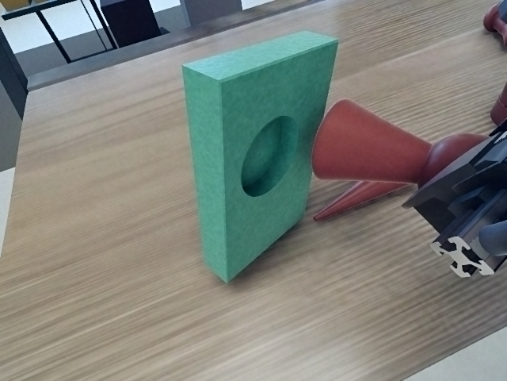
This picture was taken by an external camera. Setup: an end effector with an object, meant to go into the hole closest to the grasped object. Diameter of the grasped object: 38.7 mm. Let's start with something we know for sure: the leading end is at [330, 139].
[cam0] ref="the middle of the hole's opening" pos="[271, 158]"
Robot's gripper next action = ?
Tilt the object's back end 7° toward the bottom of the picture, pivoting on its leading end. Shift the object 19.5 mm toward the bottom of the picture and 17.7 mm nearer to the camera. Then push it straight in.

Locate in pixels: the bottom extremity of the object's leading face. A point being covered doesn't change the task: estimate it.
[315, 177]

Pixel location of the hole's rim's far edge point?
[290, 164]

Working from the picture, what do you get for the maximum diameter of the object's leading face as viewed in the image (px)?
84

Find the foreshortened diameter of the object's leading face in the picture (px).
31

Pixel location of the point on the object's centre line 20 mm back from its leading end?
[372, 151]

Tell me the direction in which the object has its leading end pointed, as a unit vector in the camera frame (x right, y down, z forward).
[-0.77, -0.35, 0.53]

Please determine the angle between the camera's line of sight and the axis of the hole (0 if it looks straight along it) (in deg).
60

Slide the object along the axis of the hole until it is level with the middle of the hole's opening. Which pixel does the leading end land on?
[305, 128]
